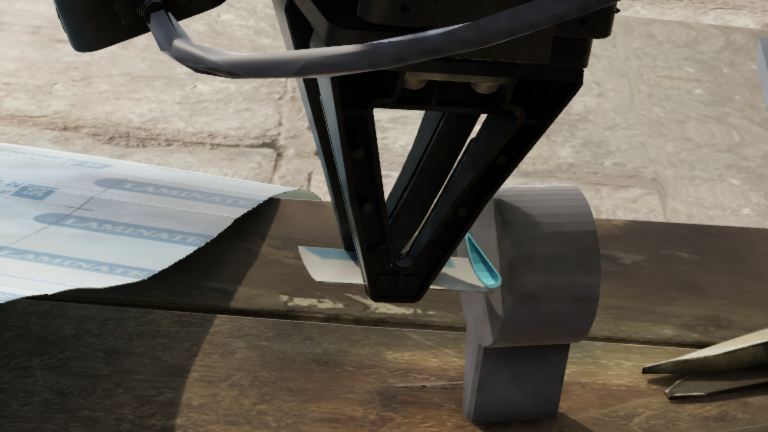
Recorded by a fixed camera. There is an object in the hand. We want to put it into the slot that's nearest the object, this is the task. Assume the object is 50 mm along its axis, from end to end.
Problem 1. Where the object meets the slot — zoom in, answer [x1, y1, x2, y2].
[240, 62, 610, 432]
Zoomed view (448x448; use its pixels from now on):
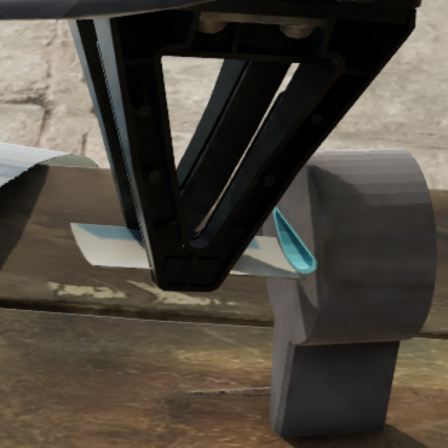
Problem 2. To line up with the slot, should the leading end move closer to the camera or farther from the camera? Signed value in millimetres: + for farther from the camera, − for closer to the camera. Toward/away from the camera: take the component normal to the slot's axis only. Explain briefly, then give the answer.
Leading end at [290, 261], slot at [292, 248]
Gap along the axis ≈ 3.2 mm
Pushed straight in, it lands at [303, 260]
Its miss has a component of 10.1 px closer to the camera
Scale that way ≈ 1.4 px/mm
Offset = 10.1 / 1.4 = 7.2 mm
Answer: 7.2
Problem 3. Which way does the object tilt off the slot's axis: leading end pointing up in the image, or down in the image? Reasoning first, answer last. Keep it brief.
Leading end at [290, 261]
50 mm back along its center line: [81, 247]
If it were straight, that would be at [78, 269]
The difference has a component of 22.4 px up in the image
At about 4.48 px/mm, that's 22.4 / 4.48 = 5.0 mm
Its tail end leans asin(5.0 / 50) = 6° that way, so its leading end points down in the image
Answer: Down
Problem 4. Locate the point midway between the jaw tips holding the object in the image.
[169, 256]
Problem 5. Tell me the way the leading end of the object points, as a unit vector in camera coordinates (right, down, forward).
[0.94, 0.07, 0.32]
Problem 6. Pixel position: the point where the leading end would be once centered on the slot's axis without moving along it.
[279, 248]
